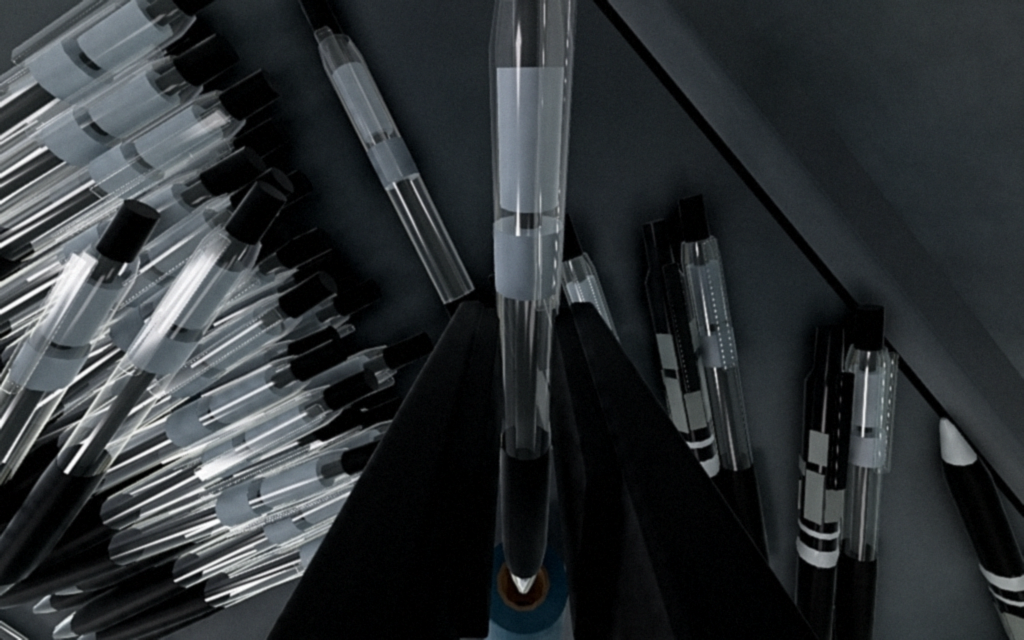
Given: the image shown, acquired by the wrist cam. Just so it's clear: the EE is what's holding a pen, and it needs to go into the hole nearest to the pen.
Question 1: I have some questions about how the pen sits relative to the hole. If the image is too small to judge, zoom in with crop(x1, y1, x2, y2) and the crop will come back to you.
crop(460, 470, 630, 640)
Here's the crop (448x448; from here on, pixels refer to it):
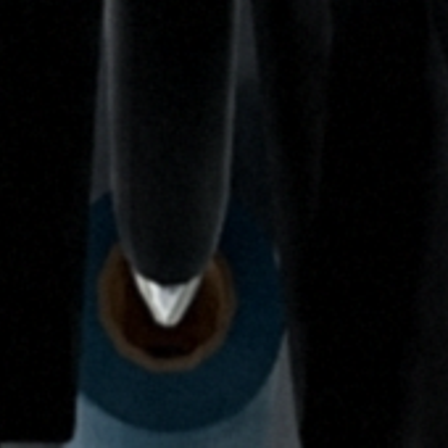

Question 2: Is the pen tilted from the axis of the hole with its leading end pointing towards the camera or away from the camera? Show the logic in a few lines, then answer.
If it were straight, the pen would be seen about 22° from end-on
It's seen about 27° from end-on
Its tail end leans 27 - 22 = 5° away from the camera, so its leading end points towards the camera
So: towards

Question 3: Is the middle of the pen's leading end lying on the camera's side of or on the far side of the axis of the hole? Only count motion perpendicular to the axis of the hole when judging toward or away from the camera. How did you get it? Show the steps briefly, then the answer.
Leading end at x=167, y=315, hole at x=166, y=293
Gap along the axis ≈ 1.6 mm
Pushed straight in, it lands at x=167, y=321
Its miss has a component of 28.6 px towards the camera
Scale that way ≈ 10.39 px/mm
Offset = 28.6 / 10.39 = 2.8 mm
So: camera's side

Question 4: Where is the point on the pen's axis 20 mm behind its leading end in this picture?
x=169, y=202

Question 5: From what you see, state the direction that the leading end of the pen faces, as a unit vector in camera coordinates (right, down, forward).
[0.01, 0.86, 0.51]

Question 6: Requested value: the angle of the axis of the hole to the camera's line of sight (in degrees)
23

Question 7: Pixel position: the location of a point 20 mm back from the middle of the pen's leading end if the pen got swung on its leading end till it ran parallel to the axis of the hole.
x=169, y=218

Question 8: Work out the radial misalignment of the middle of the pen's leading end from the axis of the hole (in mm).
2.8
